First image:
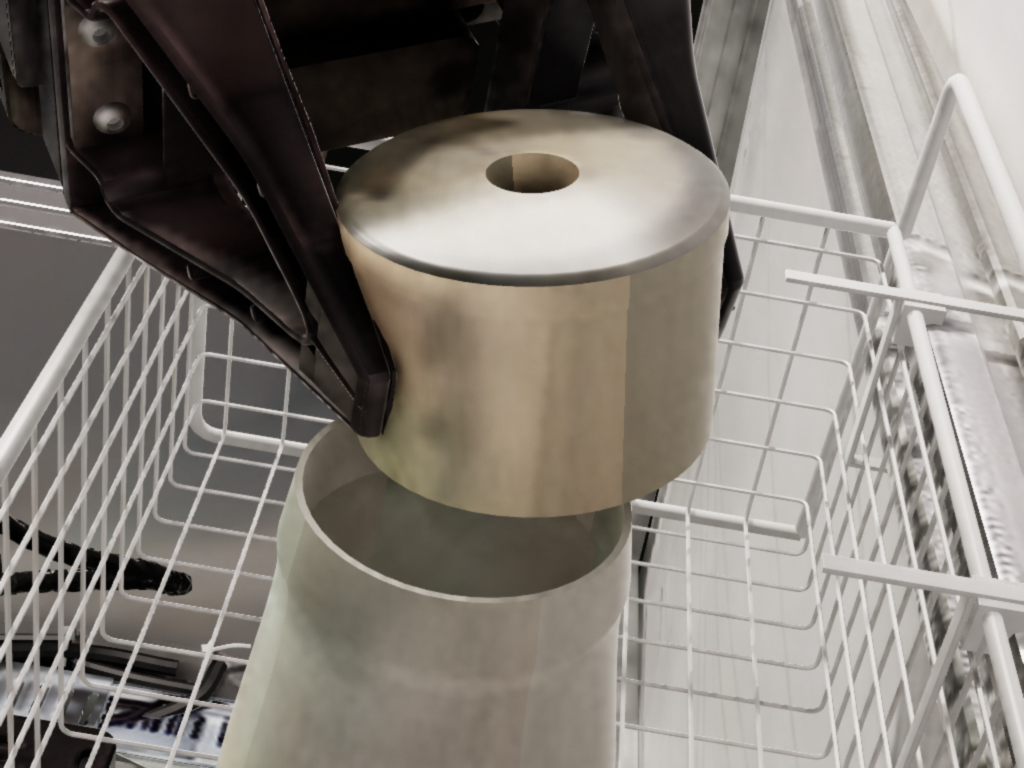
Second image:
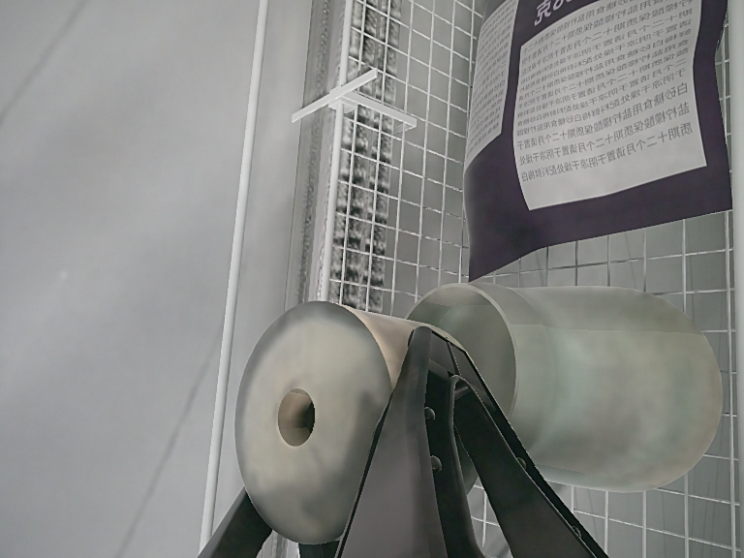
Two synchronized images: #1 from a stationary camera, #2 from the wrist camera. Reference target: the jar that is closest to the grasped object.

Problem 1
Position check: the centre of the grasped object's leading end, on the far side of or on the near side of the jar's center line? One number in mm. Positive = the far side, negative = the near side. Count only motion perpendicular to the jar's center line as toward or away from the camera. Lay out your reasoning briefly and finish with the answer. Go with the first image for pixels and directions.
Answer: The first image: leading end at (533, 409), jar at (466, 489)
The second image: leading end at (404, 419), jar at (446, 372)
Let g be the gap along the axis, d the offset away from the first image's camera, and s the offset to the right in the first image
s ≈ 7.0 mm
In the first image it looks 12.7 mm out along the axis: 0.81 g + 0.59 d - 0.01 s = 12.7
In the second image it looks 12.7 mm across the axis (down is positive): 1.0 d = 12.7
Solving: g = 6.5 mm, d = 12.7 mm
Final answer: 12.7

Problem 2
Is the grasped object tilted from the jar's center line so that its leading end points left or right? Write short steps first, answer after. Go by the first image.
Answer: Leading end at (533, 409)
30 mm back along its center line: (532, 216)
If it were straight, that would be at (572, 219)
The difference has a component of 39.3 px left
At about 7.7 px/mm, that's 39.3 / 7.7 = 5.1 mm
Its back end leans asin(5.1 / 30) = 10° that way, so its leading end points right
Final answer: right

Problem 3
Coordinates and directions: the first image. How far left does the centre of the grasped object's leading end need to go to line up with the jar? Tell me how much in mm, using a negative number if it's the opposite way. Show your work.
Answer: Leading end at (533, 409), jar at (466, 489)
Gap along the axis ≈ 6.5 mm
Pushed straight on, it lands at (525, 446)
Its miss has a component of 50.8 px right
Scale that way ≈ 7.22 px/mm
Offset = 50.8 / 7.22 = 7.0 mm
Final answer: 7.0
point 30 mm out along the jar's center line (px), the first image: (500, 299)
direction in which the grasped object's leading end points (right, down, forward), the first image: [0.01, 0.84, 0.54]
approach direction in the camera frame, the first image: [-0.16, 0.83, 0.53]
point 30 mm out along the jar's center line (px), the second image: (350, 363)
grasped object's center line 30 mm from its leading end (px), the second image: (317, 417)
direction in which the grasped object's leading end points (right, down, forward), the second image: [0.68, 0.18, 0.72]
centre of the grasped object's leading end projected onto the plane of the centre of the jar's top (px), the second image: (423, 419)
